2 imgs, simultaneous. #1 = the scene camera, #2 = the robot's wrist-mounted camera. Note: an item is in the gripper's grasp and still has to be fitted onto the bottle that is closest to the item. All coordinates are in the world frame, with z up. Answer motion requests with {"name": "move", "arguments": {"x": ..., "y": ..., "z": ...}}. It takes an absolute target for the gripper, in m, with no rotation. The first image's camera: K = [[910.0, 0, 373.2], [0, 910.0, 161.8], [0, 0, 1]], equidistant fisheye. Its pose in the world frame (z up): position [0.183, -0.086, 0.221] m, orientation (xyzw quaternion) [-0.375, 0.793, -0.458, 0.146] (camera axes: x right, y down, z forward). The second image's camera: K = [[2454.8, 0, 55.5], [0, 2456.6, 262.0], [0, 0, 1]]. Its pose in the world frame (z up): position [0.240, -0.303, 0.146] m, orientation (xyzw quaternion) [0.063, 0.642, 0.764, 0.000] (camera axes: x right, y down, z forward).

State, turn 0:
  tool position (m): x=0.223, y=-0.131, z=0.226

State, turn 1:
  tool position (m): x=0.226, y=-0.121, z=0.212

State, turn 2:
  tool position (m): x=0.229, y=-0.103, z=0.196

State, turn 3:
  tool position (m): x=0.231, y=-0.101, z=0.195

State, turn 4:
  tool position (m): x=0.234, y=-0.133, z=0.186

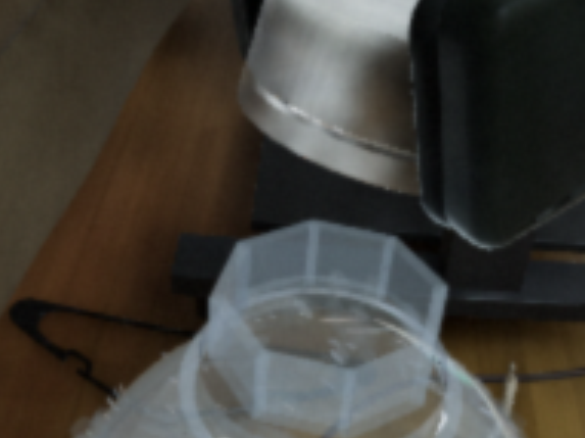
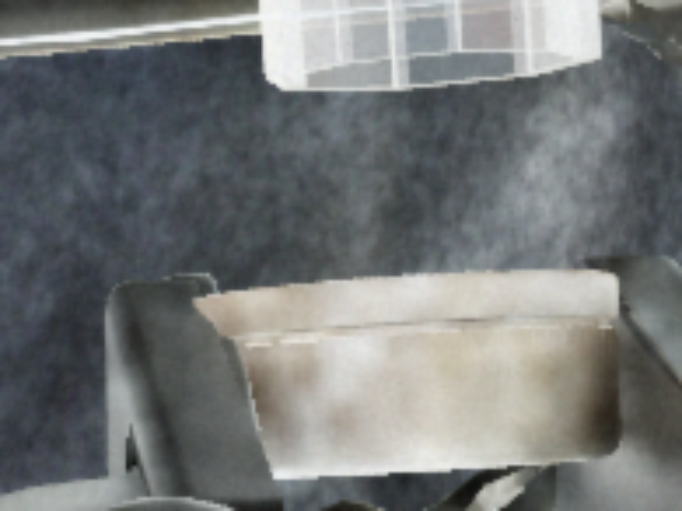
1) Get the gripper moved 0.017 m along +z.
{"name": "move", "arguments": {"x": 0.234, "y": -0.133, "z": 0.203}}
